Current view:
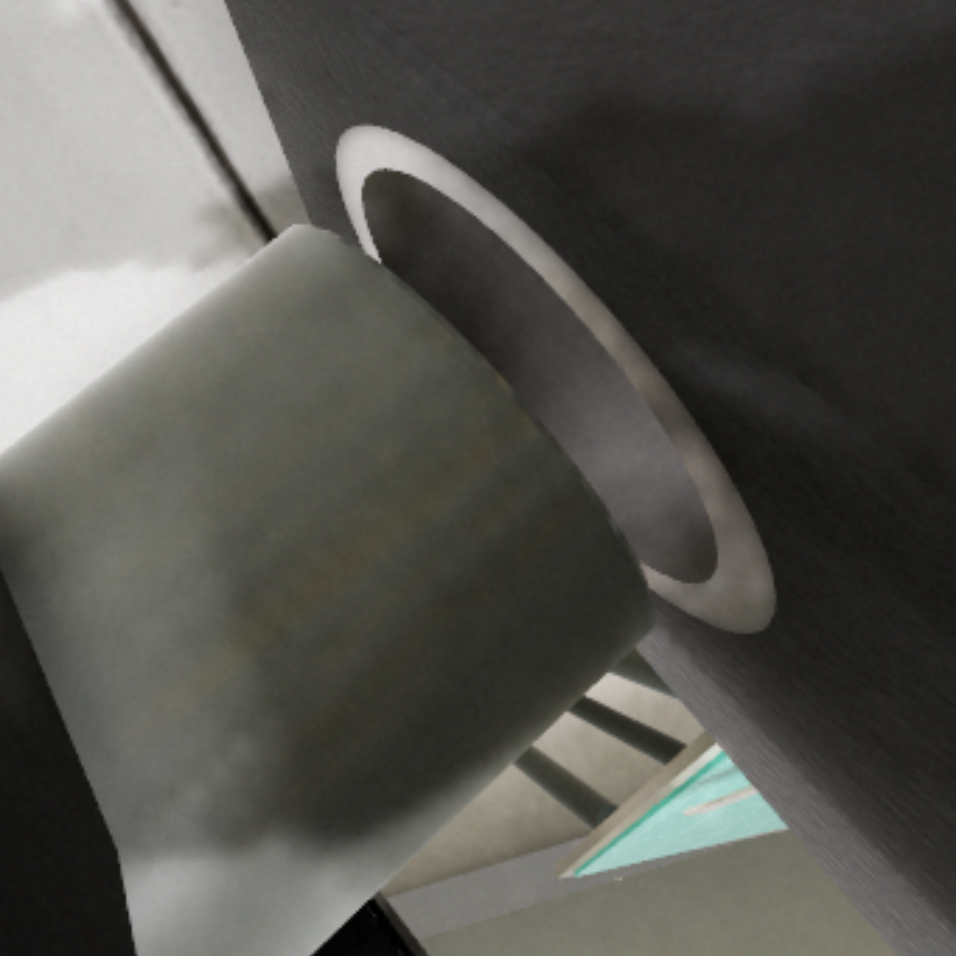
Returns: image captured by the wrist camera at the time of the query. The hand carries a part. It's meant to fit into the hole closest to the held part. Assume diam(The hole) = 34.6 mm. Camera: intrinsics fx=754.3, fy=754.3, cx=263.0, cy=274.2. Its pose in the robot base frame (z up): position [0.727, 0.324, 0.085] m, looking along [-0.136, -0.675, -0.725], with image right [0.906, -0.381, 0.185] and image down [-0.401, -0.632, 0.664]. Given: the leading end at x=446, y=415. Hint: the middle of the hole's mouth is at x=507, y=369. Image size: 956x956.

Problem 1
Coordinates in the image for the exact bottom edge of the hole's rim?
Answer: x=681, y=581

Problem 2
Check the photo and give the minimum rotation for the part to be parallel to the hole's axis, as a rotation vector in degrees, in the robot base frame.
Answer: [0, -4, 0]

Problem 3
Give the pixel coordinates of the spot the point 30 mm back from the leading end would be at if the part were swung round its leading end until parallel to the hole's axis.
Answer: x=86, y=681

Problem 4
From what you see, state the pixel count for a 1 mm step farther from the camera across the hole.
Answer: 3.6

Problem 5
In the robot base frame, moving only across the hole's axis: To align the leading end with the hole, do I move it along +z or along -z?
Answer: -z

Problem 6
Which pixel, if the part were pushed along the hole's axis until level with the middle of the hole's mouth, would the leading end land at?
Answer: x=512, y=366

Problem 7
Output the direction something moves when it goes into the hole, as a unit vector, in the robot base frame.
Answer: [0.96, 0.00, -0.29]

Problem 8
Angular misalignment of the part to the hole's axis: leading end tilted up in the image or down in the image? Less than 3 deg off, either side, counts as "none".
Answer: up

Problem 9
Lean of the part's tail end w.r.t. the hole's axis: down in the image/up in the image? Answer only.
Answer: down

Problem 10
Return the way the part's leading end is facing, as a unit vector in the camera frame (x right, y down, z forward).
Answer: [0.78, -0.61, 0.13]

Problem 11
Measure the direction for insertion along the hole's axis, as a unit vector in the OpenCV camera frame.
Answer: [0.81, -0.57, 0.08]

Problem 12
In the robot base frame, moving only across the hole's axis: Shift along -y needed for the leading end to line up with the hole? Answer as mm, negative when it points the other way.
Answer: 1.4

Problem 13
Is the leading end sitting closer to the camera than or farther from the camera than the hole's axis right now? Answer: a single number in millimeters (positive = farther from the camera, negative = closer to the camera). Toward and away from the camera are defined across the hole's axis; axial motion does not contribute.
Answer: -1.7

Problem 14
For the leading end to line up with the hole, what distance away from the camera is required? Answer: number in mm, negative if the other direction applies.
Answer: 1.7

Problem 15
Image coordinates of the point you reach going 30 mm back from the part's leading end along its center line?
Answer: x=97, y=712

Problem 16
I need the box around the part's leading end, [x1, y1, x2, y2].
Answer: [291, 220, 660, 628]

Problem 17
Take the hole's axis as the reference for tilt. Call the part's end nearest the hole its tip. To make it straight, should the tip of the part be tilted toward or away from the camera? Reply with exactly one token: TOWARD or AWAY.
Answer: TOWARD

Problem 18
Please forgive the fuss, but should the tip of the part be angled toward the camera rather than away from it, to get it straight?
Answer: Yes

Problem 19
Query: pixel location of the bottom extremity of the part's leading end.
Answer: x=630, y=625

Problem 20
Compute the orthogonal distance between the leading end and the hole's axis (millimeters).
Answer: 1.7 mm
